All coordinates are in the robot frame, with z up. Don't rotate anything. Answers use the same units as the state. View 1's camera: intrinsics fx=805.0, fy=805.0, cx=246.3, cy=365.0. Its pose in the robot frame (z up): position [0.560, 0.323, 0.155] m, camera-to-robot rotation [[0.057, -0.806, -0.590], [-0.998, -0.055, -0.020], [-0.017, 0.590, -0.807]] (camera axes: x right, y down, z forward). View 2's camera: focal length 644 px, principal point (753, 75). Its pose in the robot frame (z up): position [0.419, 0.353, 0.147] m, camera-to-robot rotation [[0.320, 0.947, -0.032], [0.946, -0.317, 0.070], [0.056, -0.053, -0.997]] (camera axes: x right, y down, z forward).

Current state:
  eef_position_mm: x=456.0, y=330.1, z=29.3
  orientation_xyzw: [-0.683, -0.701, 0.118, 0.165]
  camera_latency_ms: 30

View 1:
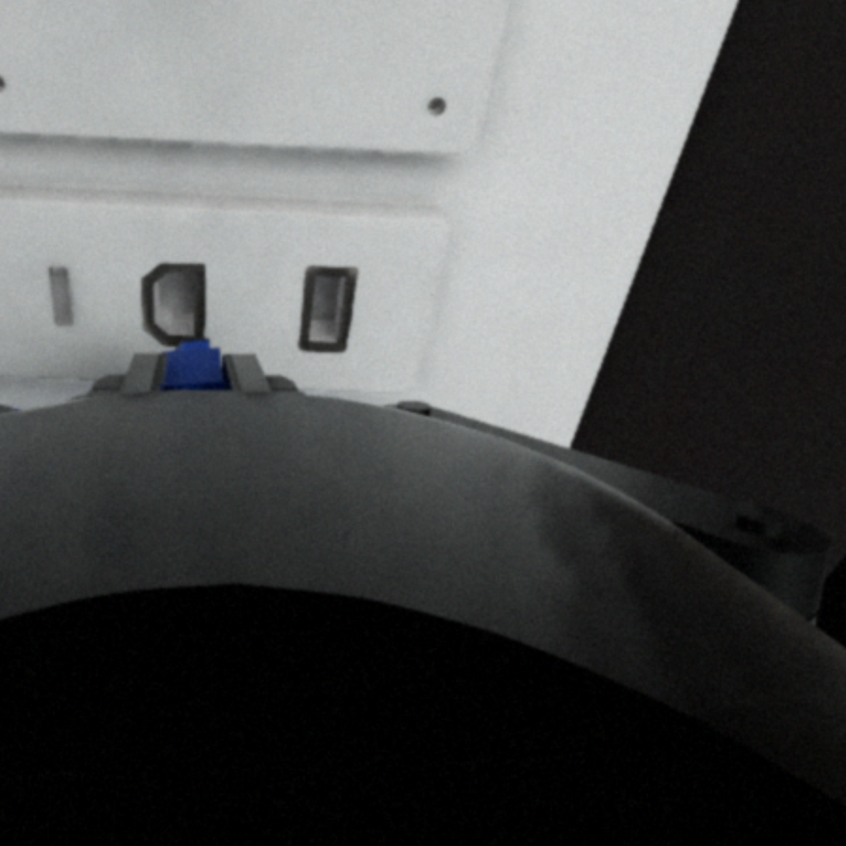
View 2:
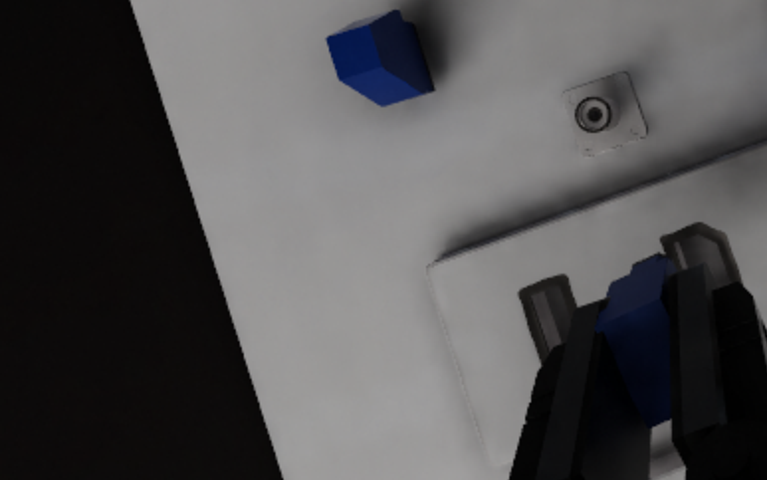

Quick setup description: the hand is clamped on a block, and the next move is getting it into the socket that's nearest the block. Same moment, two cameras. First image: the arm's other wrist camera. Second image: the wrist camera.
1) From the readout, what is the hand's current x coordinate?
456.0 mm
